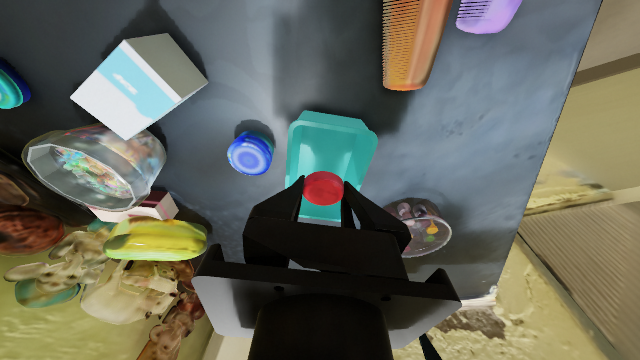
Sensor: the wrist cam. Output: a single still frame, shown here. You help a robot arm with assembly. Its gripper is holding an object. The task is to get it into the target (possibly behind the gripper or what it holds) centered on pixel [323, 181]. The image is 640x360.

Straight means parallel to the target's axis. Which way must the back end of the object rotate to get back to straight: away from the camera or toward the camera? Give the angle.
Toward the camera, 6°
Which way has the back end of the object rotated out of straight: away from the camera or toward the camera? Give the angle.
Away from the camera, 6°
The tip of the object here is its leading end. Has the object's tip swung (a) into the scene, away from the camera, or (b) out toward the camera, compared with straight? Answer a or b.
b
